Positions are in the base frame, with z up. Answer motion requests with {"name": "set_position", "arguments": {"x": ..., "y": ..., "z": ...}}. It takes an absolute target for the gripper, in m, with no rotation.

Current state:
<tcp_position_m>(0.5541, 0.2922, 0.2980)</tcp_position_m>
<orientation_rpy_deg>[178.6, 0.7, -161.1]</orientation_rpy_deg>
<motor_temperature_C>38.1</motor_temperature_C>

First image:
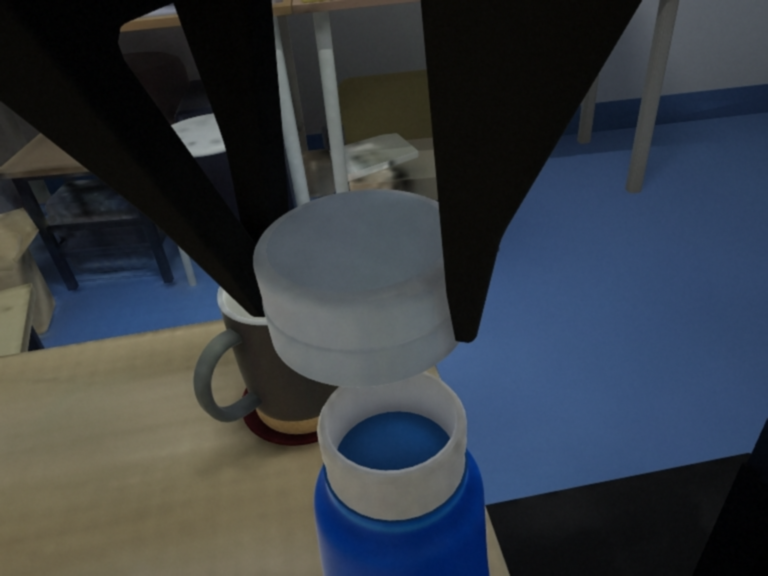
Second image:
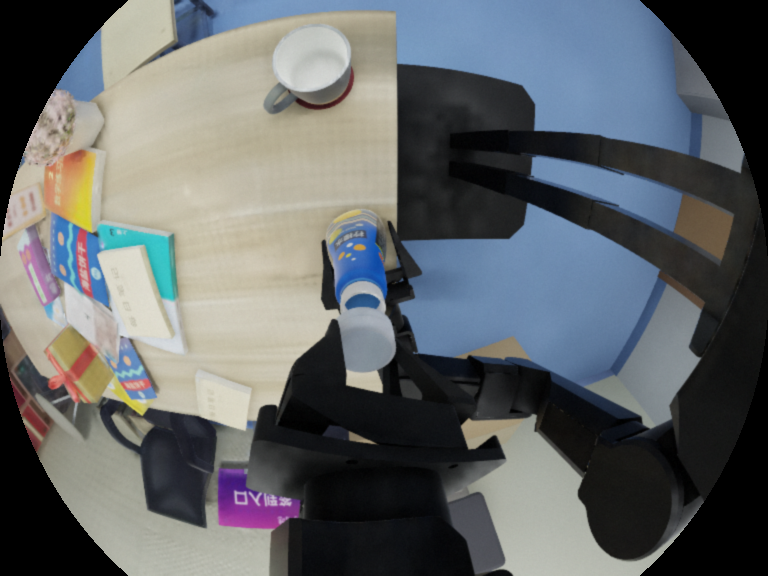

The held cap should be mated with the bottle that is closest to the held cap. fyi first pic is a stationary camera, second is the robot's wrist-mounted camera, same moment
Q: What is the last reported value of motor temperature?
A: 38.1 C

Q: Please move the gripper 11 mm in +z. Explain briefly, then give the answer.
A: Now at (0.5541, 0.2922, 0.2980)
Move by (0.0000, 0.0000, 0.0110)
x: 0.5541 + 0.0000 = 0.5541
y: 0.2922 + 0.0000 = 0.2922
z: 0.2980 + 0.0110 = 0.3090
So: {"name": "set_position", "arguments": {"x": 0.5541, "y": 0.2922, "z": 0.3090}}
